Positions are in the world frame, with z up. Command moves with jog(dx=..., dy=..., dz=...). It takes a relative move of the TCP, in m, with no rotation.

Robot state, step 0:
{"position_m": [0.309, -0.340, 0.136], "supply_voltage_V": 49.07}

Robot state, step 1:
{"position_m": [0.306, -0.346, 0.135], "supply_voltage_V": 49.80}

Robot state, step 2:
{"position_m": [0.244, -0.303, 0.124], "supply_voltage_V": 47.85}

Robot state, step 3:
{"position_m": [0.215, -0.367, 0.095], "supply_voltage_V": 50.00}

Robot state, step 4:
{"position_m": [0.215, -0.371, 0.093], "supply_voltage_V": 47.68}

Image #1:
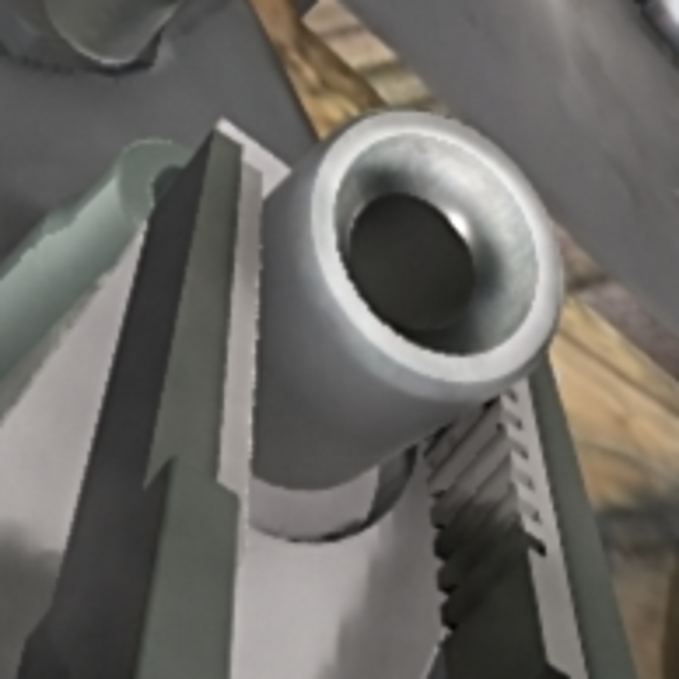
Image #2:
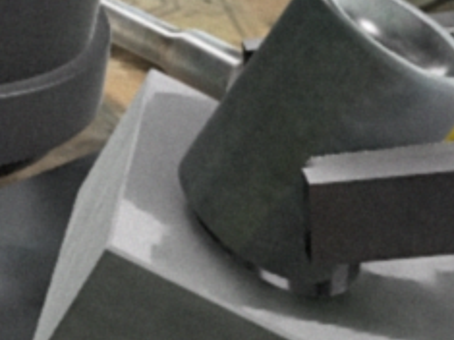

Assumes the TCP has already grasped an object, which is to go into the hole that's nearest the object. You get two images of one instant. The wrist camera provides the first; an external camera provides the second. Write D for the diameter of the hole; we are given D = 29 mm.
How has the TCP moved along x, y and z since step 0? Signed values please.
[-0.094, -0.031, -0.043]
